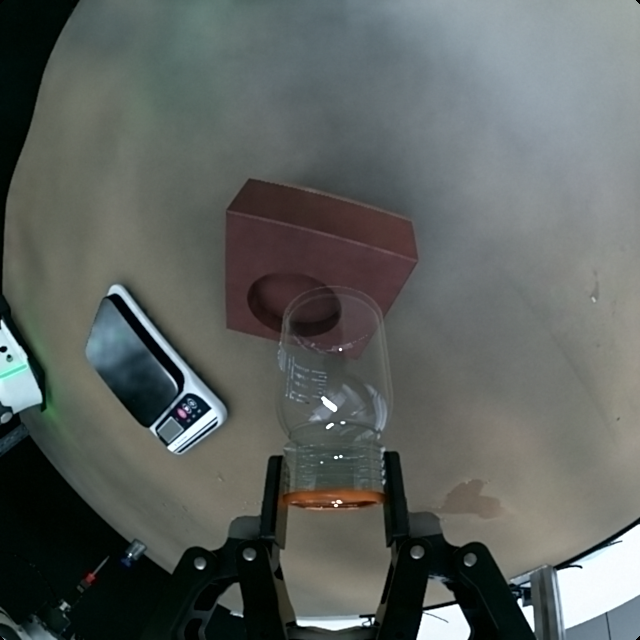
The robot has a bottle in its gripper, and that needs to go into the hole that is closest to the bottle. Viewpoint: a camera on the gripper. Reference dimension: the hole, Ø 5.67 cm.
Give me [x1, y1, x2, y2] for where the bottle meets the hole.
[170, 210, 490, 530]
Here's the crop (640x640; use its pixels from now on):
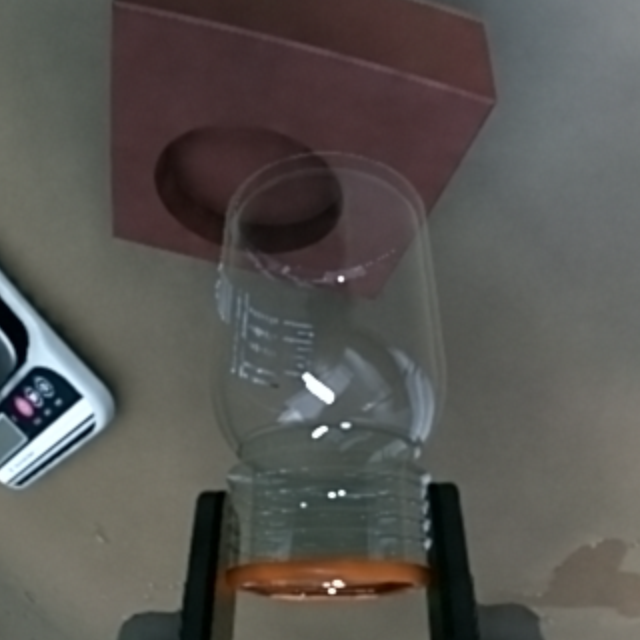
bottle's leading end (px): [325, 217]
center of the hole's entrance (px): [247, 196]
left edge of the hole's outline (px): [154, 178]
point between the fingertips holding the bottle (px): [328, 498]
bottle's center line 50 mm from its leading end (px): [327, 377]
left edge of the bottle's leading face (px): [232, 207]
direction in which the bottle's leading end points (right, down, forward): [0.01, -0.76, 0.65]
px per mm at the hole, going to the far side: 2.2
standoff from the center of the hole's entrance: 5 mm
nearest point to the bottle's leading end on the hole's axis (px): [243, 209]
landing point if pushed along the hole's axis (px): [327, 203]
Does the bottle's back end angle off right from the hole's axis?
yes
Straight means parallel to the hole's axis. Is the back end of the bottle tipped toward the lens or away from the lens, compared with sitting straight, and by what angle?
Toward the lens, 2°
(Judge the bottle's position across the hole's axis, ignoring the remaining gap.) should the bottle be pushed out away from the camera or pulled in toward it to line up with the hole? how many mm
pushed out away from the camera, 3 mm
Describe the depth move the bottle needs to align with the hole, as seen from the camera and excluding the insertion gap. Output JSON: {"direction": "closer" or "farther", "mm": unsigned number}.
{"direction": "farther", "mm": 3}
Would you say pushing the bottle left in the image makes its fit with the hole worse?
No
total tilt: 7 degrees
